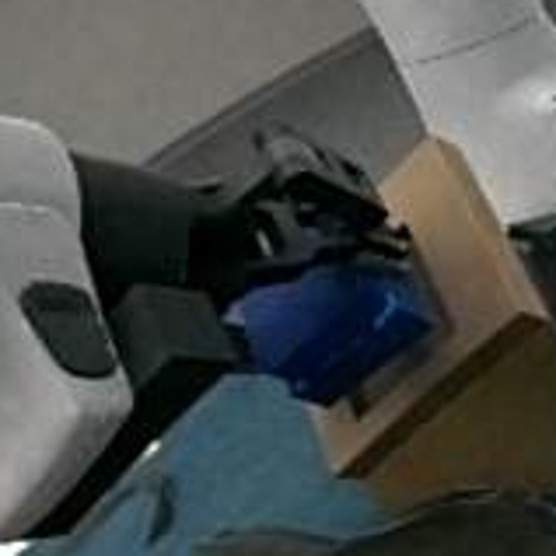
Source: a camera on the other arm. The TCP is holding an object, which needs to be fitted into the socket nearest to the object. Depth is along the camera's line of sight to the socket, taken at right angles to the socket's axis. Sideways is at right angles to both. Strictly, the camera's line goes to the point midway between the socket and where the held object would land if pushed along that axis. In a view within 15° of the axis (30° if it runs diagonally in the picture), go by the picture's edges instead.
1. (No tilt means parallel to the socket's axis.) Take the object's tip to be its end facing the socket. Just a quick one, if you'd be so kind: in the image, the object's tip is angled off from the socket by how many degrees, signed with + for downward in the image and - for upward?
+8°
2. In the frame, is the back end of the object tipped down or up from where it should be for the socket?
up
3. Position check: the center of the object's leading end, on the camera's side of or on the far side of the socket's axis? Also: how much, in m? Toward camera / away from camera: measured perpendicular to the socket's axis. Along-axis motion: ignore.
Hard to tell from this view: probably between 0.003 m to the camera's side and 0.008 m to the far side. I'd look again from closer, or from another side.
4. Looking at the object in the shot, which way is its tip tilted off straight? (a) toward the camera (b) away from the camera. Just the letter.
b
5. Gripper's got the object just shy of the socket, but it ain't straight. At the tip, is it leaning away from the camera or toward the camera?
Away
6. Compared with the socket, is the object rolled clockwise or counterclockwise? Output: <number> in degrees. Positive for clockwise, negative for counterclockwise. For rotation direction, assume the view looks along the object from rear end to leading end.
0
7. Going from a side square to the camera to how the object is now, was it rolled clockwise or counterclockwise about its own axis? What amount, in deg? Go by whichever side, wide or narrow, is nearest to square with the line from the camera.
33° clockwise
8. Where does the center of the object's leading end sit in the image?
x=360, y=316
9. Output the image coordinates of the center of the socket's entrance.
x=380, y=321
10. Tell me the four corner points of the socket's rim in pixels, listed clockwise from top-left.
x=404, y=219, x=457, y=331, x=356, y=424, x=314, y=313
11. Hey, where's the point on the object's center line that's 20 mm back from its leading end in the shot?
x=328, y=302
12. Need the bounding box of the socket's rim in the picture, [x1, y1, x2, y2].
[314, 219, 457, 424]
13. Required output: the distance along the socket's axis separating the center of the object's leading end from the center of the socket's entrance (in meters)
0.011
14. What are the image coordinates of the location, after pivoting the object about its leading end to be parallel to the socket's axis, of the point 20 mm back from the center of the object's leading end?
x=324, y=307
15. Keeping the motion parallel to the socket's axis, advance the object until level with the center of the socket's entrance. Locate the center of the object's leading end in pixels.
x=380, y=320
